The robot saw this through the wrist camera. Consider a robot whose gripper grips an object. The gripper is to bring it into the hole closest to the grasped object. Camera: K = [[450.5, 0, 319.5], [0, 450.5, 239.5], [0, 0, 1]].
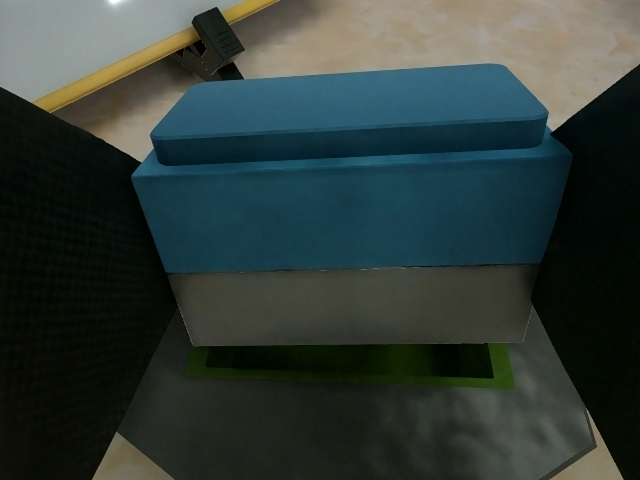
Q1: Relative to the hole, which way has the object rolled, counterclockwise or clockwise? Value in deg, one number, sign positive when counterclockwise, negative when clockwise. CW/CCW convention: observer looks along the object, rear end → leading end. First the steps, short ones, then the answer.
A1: Across its leading end, its midline runs from (212, 292) to (500, 286)
Matched to the hole, that would run from (212, 291) to (501, 286)
So it's rolled about 0°
Answer: 0
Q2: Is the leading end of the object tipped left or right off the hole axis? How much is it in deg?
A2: Right, 6°
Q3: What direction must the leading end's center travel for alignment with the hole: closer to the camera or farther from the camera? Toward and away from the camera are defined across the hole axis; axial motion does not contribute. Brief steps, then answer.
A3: Leading end at (352, 289), hole at (348, 307)
Gap along the axis ≈ 11.6 mm
Pushed straight in, it lands at (350, 313)
Its miss has a component of 5.4 px closer to the camera
Scale that way ≈ 3.71 px/mm
Offset = 5.4 / 3.71 = 1.5 mm
Answer: Farther
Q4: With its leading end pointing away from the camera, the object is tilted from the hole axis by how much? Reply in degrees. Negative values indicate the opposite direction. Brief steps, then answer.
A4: Leading end at (352, 289)
30 mm back along its center line: (346, 167)
If it were straight, that would be at (359, 199)
The difference has a component of 37.4 px farther from the camera
At about 4.22 px/mm, that's 37.4 / 4.22 = 8.9 mm
Its rear end leans asin(8.9 / 30) = 17° that way, so its leading end points closer to the camera
Answer: -17
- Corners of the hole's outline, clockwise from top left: (228, 249), (471, 256), (494, 378), (205, 367)
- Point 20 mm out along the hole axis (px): (351, 262)
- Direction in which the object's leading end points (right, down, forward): [0.08, 0.80, 0.59]
